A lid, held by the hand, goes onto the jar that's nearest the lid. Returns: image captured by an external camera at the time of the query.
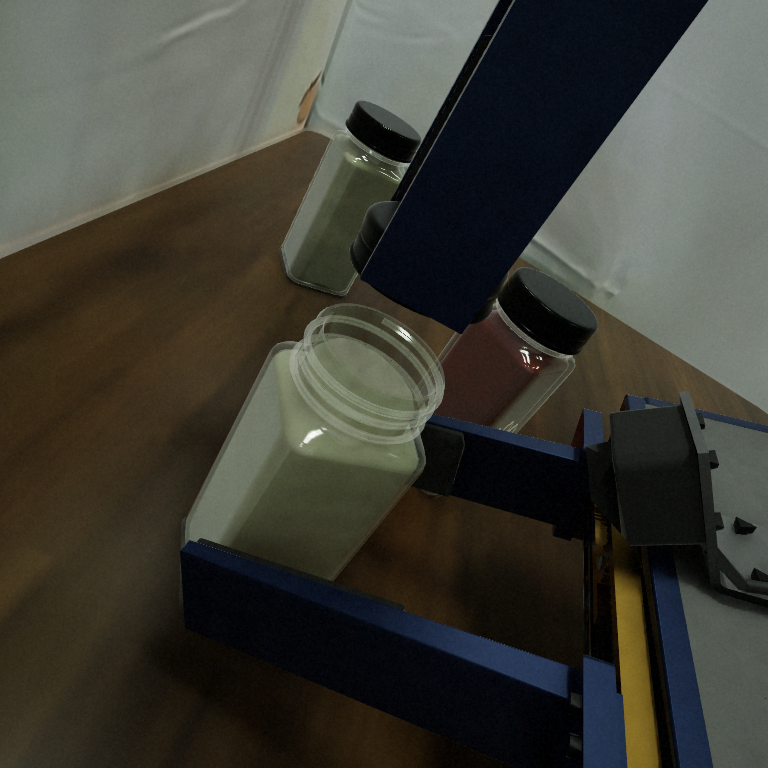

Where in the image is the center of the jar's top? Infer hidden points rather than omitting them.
(384, 349)
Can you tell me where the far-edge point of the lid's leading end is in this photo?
(435, 257)
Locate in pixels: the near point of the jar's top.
(362, 383)
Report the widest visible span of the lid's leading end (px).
155 px
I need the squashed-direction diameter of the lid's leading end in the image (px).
60 px
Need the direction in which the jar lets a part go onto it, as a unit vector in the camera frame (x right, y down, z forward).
[-0.47, 0.70, 0.54]
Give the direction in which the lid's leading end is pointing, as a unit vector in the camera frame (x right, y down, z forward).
[-0.37, 0.76, 0.54]
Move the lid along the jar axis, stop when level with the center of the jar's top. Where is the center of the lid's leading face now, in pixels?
(401, 309)
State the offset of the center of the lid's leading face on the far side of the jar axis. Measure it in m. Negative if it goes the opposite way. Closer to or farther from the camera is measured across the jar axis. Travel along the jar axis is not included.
0.0240
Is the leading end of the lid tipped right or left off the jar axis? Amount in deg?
Right, 7°
